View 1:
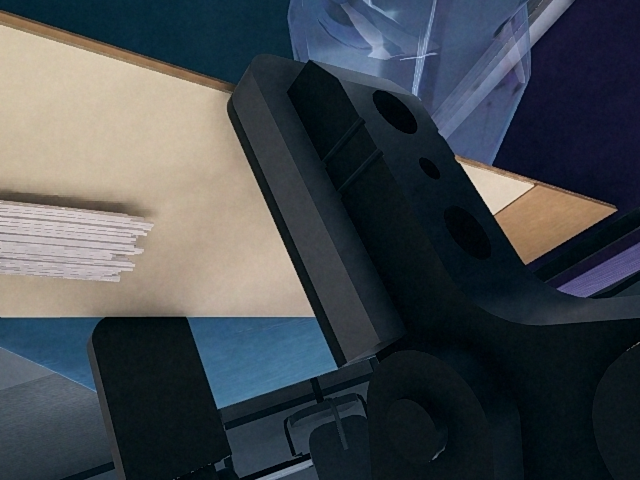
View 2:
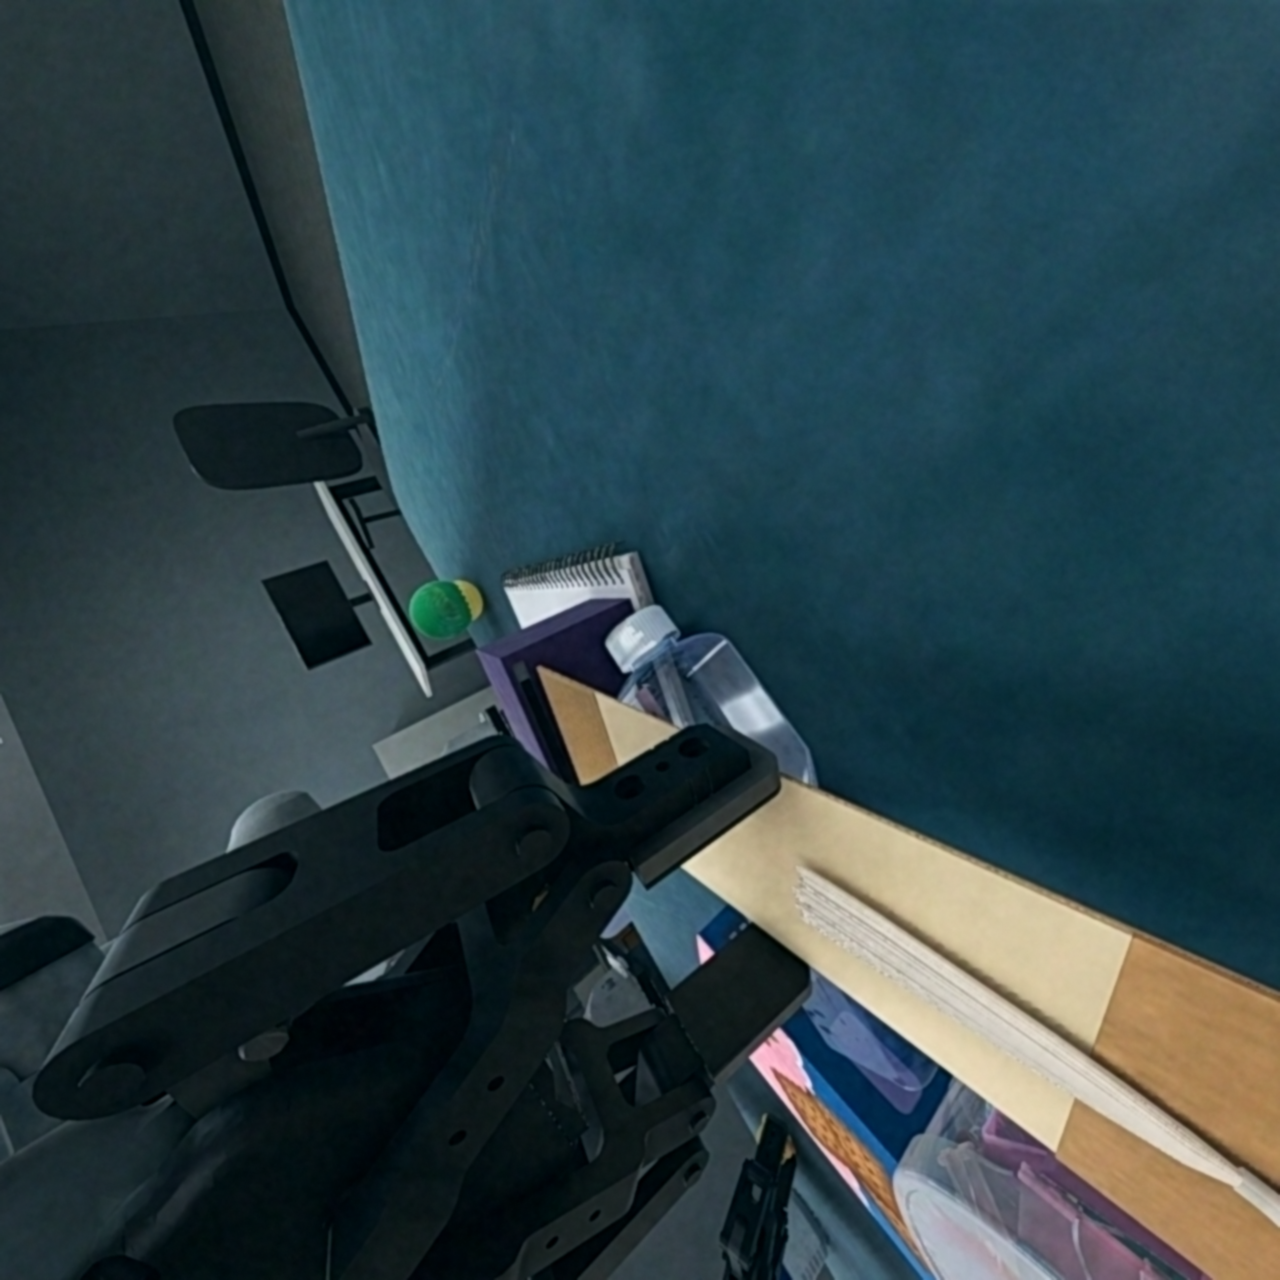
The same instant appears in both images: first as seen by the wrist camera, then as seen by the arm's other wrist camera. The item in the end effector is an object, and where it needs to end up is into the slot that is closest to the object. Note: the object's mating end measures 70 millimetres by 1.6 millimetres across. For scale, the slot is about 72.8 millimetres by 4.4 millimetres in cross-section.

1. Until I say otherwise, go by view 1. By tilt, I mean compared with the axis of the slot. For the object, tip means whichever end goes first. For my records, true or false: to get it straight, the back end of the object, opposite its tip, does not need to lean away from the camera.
False
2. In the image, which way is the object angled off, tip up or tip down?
Tip down
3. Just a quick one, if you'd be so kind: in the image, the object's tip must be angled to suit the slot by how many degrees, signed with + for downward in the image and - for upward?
-8°
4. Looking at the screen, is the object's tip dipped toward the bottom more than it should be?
Yes
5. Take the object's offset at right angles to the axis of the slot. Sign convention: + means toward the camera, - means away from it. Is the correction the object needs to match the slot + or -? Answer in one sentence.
The correction is +.
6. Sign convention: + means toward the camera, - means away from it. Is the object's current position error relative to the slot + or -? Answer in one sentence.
The error is -.
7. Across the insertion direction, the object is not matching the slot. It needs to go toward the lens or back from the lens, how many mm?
Toward the lens, 10.0 mm.
